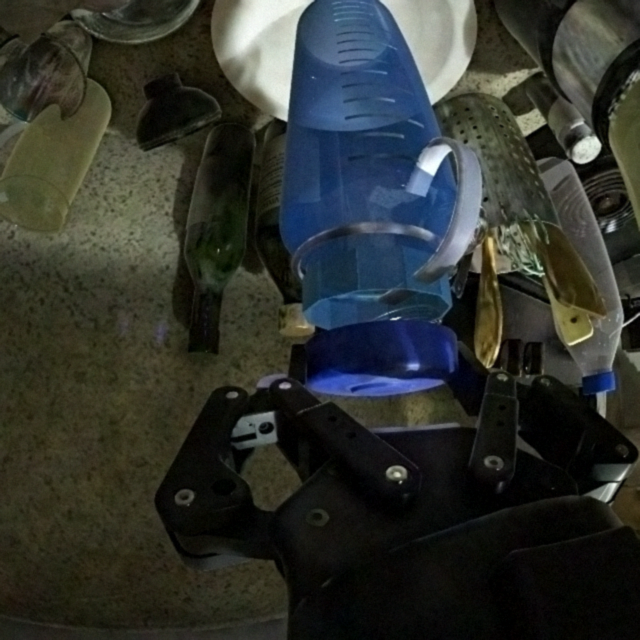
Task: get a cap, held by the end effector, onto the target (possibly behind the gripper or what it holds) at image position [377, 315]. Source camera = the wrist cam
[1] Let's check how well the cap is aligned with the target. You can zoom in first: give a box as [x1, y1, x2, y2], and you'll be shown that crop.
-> [190, 170, 500, 480]
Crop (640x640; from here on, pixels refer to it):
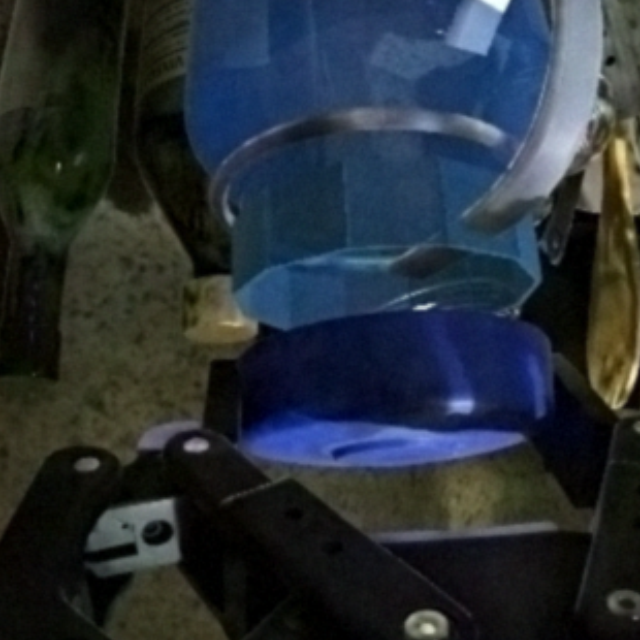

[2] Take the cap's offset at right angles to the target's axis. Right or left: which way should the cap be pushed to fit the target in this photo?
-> It should be pushed to the left.

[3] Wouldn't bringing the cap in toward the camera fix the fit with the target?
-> Yes

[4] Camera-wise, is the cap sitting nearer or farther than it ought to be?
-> farther

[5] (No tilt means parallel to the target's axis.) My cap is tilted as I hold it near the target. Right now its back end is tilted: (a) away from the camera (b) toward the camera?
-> b

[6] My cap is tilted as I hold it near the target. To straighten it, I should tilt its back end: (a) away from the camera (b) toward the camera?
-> a
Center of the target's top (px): (386, 299)
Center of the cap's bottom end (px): (394, 359)
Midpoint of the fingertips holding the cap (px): (385, 378)
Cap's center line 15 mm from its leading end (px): (398, 422)
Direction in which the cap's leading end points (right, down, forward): [0.00, -0.94, 0.35]

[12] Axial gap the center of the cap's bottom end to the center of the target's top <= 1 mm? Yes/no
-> No
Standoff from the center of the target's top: 10.4 mm
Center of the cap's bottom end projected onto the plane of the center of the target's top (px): (391, 316)
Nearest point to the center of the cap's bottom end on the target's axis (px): (389, 346)
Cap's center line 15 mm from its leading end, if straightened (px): (398, 423)
